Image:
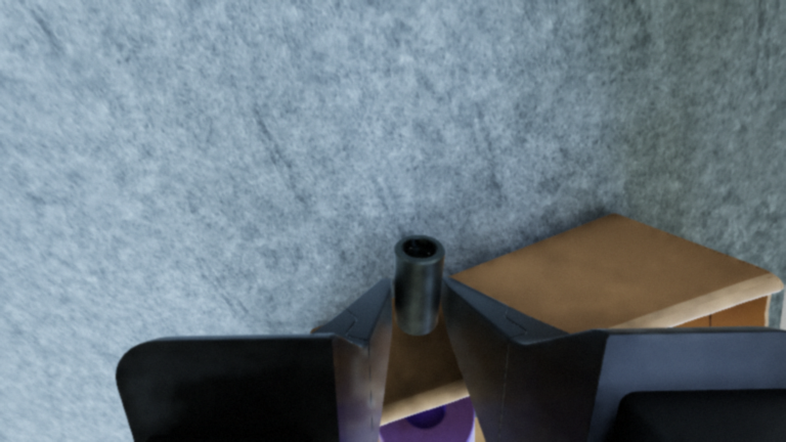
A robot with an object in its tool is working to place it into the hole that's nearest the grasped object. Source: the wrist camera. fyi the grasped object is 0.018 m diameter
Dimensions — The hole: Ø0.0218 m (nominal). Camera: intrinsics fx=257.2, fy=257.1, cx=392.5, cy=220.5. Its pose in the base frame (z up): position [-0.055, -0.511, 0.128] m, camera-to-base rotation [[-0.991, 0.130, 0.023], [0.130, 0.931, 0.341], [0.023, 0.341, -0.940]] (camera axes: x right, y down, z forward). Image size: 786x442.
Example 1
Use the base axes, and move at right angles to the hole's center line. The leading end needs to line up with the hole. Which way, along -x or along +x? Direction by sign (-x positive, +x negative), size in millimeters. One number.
-1

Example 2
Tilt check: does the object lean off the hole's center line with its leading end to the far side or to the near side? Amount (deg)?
8.7° to the far side

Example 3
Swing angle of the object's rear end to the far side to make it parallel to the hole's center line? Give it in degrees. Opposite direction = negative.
+8.7

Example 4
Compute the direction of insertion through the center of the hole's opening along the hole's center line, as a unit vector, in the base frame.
[0.02, 1.00, 0.00]

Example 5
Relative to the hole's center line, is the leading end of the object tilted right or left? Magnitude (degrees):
5.8° left

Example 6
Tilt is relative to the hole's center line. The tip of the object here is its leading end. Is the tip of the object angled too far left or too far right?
Too far left

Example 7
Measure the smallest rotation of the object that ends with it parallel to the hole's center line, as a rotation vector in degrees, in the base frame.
[9, 0, 5]

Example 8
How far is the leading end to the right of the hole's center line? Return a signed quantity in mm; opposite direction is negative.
+1

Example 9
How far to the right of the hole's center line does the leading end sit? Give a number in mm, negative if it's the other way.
+1
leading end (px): (416, 318)
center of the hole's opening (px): (423, 404)
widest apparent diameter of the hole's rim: 46 px
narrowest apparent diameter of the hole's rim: 44 px
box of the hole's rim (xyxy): [401, 383, 445, 428]
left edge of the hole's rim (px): (401, 405)
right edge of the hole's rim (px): (445, 402)
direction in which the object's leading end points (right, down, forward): [0.01, 0.88, 0.48]
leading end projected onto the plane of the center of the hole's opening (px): (424, 404)
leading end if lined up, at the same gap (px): (414, 317)
